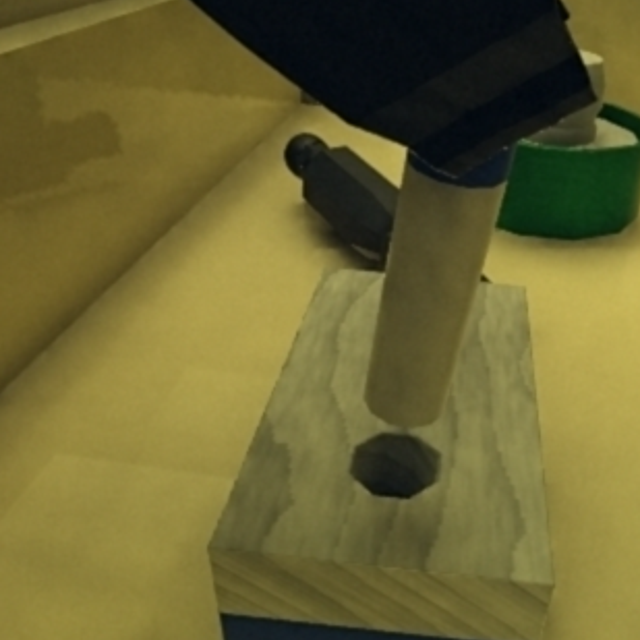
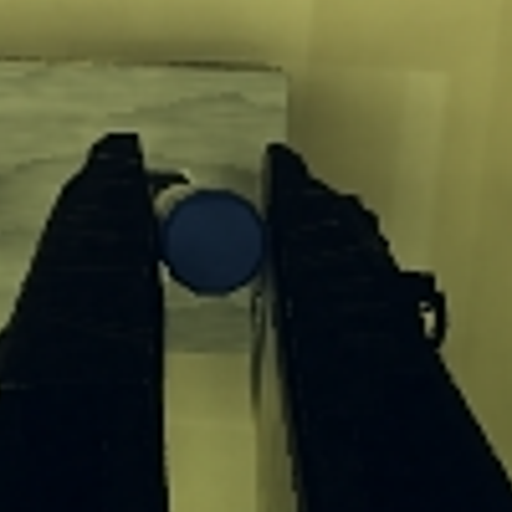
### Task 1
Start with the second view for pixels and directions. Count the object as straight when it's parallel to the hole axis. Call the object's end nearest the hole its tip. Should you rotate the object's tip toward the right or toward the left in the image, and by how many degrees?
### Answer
Toward the right, 2°
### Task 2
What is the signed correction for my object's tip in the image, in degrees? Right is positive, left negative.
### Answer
2°
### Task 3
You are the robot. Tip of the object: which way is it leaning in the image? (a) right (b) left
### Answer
b
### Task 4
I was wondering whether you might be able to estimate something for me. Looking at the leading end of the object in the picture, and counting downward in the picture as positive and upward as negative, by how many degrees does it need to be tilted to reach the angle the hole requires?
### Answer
-7°
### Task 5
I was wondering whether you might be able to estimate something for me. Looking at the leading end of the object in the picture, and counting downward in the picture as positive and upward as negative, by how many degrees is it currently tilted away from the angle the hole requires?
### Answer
+7°
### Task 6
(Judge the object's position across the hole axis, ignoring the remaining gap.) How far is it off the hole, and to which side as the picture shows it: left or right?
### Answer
2.5 mm to the right
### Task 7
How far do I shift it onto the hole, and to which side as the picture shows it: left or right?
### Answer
2.5 mm to the left
